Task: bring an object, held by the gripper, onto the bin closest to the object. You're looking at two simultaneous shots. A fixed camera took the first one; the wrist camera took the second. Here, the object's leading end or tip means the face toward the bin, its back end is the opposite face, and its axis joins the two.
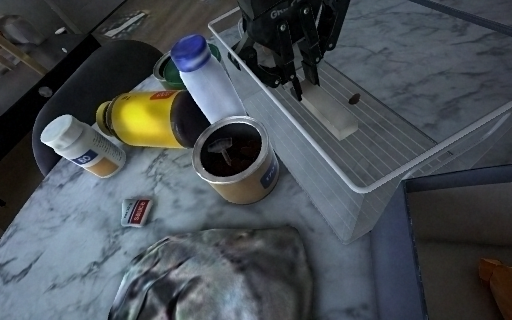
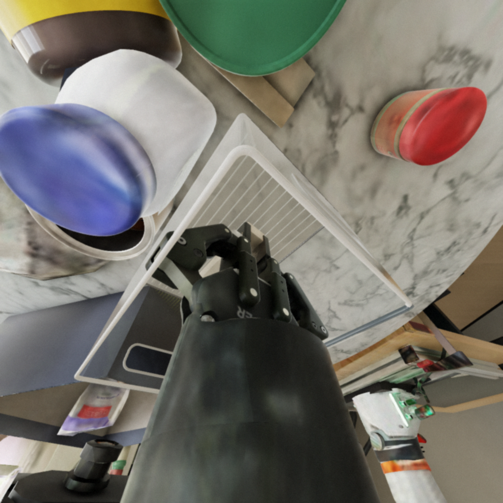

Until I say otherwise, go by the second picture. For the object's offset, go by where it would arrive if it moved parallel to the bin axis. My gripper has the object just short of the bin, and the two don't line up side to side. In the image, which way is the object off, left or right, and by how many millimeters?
Right, 5.9 mm

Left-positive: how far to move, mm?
5.9 mm

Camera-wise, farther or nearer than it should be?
Nearer

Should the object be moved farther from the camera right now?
Yes

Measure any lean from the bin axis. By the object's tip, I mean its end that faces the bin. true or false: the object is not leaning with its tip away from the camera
false

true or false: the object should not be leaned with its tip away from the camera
true

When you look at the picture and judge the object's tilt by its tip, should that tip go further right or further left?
The tip should go further left.

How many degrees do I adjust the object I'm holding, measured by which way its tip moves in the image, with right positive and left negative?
-3°
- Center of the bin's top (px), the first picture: (327, 126)
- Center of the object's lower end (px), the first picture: (323, 111)
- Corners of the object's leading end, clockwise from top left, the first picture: (295, 96), (310, 87), (358, 129), (339, 141)
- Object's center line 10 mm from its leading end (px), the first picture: (322, 105)
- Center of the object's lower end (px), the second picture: (229, 255)
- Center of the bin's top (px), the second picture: (225, 249)
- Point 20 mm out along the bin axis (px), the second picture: (224, 259)
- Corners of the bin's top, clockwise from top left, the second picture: (241, 109), (341, 212), (217, 313), (130, 278)
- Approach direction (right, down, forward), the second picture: [-0.04, -0.63, 0.78]
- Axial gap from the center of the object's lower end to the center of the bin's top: 19.4 mm
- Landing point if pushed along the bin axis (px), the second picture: (230, 245)
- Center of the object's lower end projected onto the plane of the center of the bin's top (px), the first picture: (324, 121)

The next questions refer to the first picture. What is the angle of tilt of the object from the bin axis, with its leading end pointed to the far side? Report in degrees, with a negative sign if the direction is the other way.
1

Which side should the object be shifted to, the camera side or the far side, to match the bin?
The camera side, 8.4 mm.
